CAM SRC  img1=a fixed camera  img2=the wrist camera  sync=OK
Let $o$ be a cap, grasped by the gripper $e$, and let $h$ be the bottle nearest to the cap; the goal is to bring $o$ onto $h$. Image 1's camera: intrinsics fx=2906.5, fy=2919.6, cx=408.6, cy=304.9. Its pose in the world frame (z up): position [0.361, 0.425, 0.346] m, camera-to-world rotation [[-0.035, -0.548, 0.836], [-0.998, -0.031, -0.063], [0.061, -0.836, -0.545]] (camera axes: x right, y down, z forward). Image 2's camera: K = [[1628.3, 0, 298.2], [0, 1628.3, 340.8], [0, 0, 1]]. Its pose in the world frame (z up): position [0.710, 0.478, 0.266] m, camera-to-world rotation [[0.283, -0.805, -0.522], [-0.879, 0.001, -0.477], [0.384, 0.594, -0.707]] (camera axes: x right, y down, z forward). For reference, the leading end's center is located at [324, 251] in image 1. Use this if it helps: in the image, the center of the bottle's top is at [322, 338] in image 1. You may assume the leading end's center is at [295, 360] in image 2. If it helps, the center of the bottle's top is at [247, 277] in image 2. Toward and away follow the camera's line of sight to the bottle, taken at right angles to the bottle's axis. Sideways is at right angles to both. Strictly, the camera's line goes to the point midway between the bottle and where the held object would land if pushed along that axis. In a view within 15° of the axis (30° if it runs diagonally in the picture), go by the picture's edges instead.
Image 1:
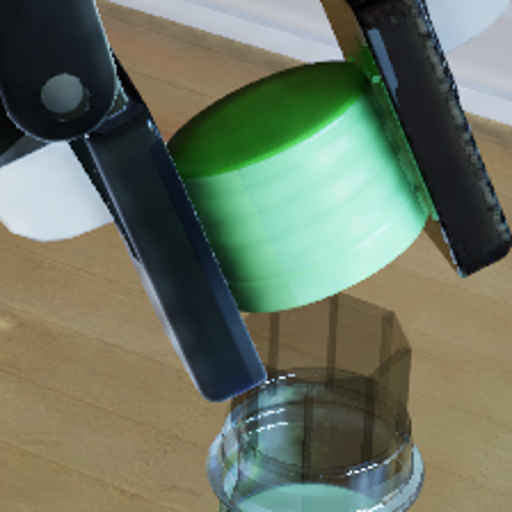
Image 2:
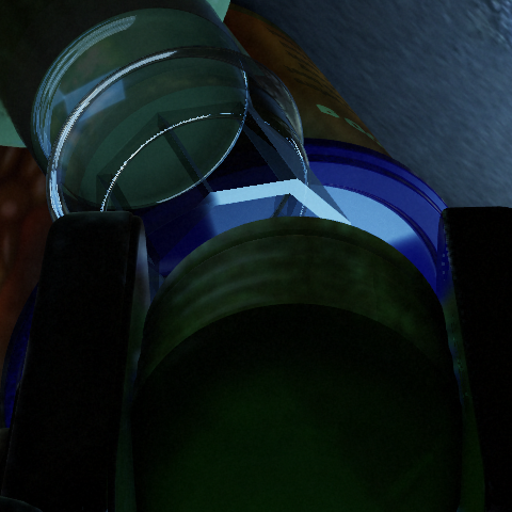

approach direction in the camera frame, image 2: [-0.38, -0.59, 0.71]
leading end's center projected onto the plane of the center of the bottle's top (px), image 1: [320, 339]
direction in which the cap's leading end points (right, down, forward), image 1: [0.38, 0.84, 0.40]
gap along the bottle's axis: 11.9 mm
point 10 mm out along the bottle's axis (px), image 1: [326, 264]
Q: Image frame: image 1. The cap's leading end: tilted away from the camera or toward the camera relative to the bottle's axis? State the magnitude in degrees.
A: toward, 8 degrees
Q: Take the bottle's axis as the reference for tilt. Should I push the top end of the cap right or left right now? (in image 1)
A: Right
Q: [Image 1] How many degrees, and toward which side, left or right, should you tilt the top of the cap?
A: 26 degrees, right
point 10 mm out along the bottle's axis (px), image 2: [290, 345]
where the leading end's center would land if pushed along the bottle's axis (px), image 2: [243, 279]
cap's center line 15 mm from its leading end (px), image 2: [296, 447]
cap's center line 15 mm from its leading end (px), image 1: [271, 136]
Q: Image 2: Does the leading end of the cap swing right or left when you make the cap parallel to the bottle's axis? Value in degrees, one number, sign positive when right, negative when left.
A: -13
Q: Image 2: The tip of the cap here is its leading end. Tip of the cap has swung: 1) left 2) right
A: 2
